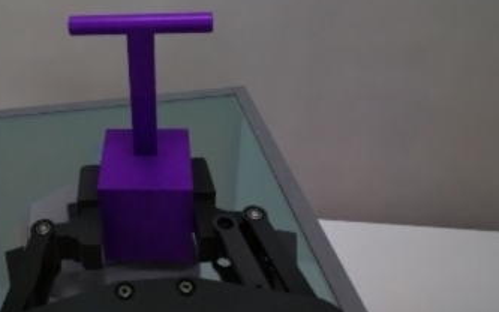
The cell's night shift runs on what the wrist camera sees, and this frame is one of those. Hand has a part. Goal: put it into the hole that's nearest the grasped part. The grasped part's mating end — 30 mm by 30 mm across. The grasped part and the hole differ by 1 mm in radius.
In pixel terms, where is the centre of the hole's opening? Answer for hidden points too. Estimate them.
[108, 230]

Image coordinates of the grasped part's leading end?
[149, 226]

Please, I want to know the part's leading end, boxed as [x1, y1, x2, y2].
[104, 195, 191, 262]

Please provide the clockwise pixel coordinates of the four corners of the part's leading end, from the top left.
[112, 195], [187, 196], [191, 262], [104, 260]

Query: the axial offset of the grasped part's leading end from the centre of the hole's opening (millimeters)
4.6 mm

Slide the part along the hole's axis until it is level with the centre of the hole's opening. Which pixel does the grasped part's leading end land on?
[149, 234]

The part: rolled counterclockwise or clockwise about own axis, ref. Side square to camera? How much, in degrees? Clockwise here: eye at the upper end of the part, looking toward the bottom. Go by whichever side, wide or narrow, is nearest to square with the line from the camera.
Clockwise, 3°

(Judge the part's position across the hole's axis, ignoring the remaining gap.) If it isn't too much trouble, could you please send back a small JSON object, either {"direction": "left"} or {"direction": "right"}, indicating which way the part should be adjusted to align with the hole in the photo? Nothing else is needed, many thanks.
{"direction": "left"}

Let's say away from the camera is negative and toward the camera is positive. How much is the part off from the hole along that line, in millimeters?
+3.8 mm

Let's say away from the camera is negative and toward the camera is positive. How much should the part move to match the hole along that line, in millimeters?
-3.8 mm

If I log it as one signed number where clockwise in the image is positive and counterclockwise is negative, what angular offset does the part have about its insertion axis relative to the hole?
10°

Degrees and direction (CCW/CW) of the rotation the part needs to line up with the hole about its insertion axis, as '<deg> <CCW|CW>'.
10 CCW

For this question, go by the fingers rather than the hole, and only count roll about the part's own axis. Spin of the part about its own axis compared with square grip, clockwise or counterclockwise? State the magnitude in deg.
Clockwise, 6°

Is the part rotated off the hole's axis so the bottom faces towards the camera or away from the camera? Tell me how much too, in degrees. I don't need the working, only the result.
Towards, 1°

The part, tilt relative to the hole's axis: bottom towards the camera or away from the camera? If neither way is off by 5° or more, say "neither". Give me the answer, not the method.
neither
